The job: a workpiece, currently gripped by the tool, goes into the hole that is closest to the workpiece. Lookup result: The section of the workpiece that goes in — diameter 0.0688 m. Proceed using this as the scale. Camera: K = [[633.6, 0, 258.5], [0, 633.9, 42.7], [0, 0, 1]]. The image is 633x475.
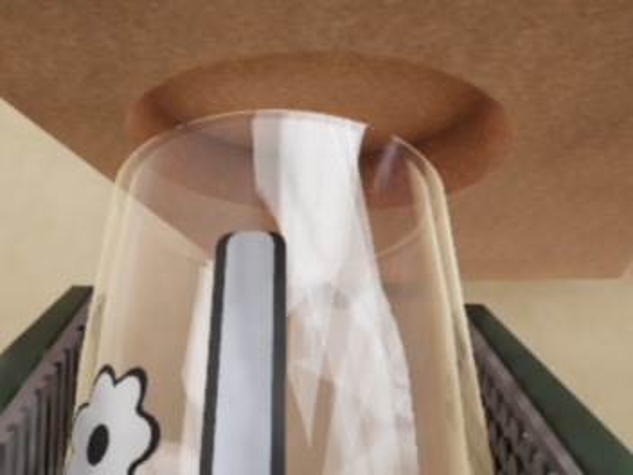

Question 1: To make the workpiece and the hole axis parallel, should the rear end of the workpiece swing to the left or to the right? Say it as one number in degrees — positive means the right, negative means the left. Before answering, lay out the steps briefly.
Leading end at (277, 205)
30 mm back along its center line: (275, 355)
If it were straight, that would be at (272, 362)
The difference has a component of 4.0 px to the right
At about 5.42 px/mm, that's 4.0 / 5.42 = 0.7 mm
Its rear end leans asin(0.7 / 30) = 1° that way, so its leading end points to the left
So: -1

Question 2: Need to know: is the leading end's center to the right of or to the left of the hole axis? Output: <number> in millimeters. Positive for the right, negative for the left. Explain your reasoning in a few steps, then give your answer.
Leading end at (277, 205), hole at (314, 151)
Gap along the axis ≈ 6.2 mm
Pushed straight in, it lands at (278, 178)
Its miss has a component of 34.5 px to the left
Scale that way ≈ 4.8 px/mm
Offset = 34.5 / 4.8 = 7.2 mm
So: -7.2

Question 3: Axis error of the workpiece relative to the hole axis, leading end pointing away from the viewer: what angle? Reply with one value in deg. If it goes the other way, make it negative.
10

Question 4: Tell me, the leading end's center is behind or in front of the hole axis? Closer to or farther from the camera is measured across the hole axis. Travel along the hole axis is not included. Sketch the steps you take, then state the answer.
Leading end at (277, 205), hole at (314, 151)
Gap along the axis ≈ 6.2 mm
Pushed straight in, it lands at (278, 178)
Its miss has a component of 27.5 px away from the viewer
Scale that way ≈ 1.84 px/mm
Offset = 27.5 / 1.84 = 14.9 mm
So: behind
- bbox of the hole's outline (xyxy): [125, 51, 513, 212]
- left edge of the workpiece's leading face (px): (118, 203)
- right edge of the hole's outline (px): (506, 157)
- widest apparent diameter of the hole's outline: 389 px
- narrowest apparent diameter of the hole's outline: 161 px
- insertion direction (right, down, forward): [0.05, -0.84, 0.54]
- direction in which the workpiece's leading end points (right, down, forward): [0.03, -0.73, 0.69]
